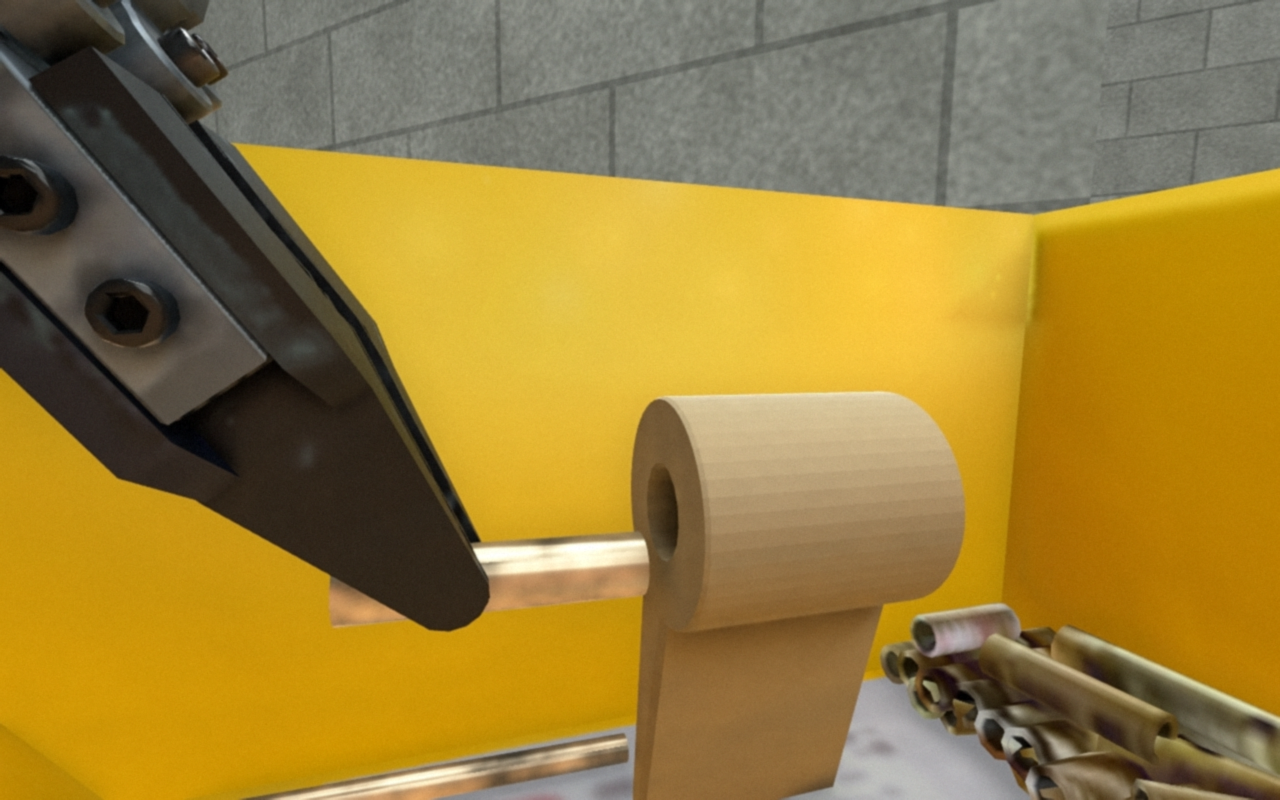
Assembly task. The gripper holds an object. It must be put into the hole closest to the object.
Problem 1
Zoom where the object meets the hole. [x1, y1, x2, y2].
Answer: [440, 410, 750, 720]
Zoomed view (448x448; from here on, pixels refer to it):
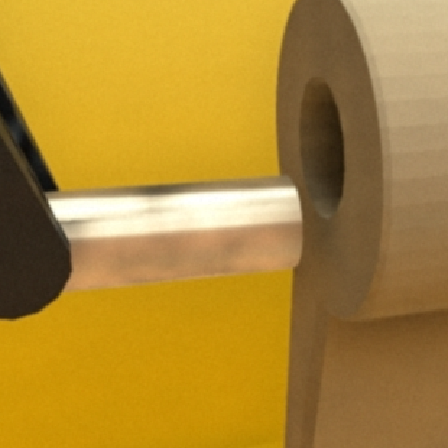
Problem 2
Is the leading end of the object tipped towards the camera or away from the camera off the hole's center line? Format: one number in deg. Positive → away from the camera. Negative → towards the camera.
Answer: +1
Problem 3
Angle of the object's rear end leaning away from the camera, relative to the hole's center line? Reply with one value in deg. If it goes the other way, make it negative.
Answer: -1
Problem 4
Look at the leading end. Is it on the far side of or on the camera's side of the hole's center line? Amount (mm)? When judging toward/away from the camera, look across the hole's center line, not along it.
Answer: far side, 2.4 mm
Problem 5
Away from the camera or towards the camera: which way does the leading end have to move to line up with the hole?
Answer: towards
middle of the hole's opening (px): [320, 146]
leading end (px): [288, 221]
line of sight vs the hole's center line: 72 degrees
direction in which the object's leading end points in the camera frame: [0.95, 0.00, 0.30]
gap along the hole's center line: 3.0 mm
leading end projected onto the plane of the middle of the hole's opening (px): [318, 218]
